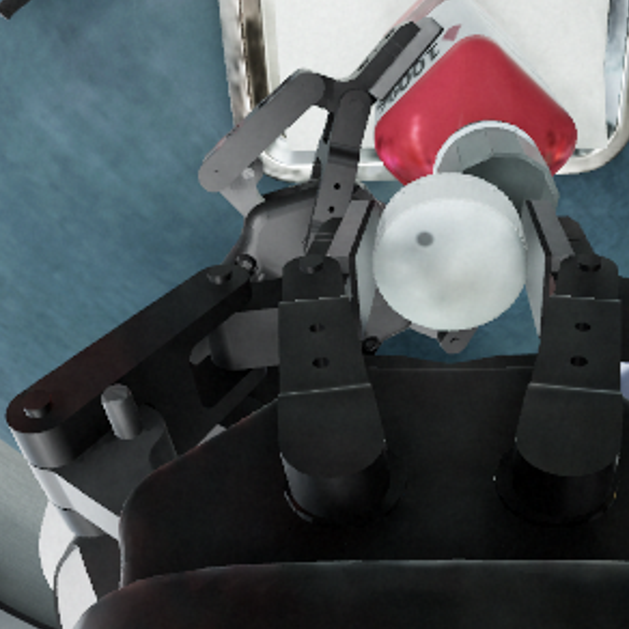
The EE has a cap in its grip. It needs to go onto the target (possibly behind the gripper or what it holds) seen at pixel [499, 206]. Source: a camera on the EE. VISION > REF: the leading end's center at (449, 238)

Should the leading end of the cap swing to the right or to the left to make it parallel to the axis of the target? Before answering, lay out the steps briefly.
Leading end at (449, 238)
10 mm back along its center line: (450, 255)
If it were straight, that would be at (453, 259)
The difference has a component of 1.7 px to the left
At about 3.72 px/mm, that's 1.7 / 3.72 = 0.5 mm
Its tail end leans asin(0.5 / 10) = 3° that way, so its leading end points to the right
=> left
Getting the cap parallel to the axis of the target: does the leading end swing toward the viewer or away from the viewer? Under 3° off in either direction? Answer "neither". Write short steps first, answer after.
If it were straight, the cap would be seen about 36° from end-on
It's seen about 29° from end-on
Its tail end leans 36 - 29 = 7° toward the viewer, so its leading end points away from the viewer
=> toward
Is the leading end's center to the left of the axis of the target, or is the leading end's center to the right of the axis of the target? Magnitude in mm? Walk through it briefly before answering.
Leading end at (449, 238), target at (499, 206)
Gap along the axis ≈ 3.9 mm
Pushed straight on, it lands at (448, 230)
Its miss has a component of 54.6 px to the left
Scale that way ≈ 3.49 px/mm
Offset = 54.6 / 3.49 = 15.6 mm
=> left, 15.6 mm
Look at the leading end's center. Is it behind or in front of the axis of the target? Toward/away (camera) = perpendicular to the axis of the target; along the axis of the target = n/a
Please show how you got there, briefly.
Leading end at (449, 238), target at (499, 206)
Gap along the axis ≈ 3.9 mm
Pushed straight on, it lands at (448, 230)
Its miss has a component of 11.9 px away from the viewer
Scale that way ≈ 2.87 px/mm
Offset = 11.9 / 2.87 = 4.1 mm
=> behind
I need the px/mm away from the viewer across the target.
2.9
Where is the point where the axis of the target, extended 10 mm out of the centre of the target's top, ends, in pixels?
(505, 226)
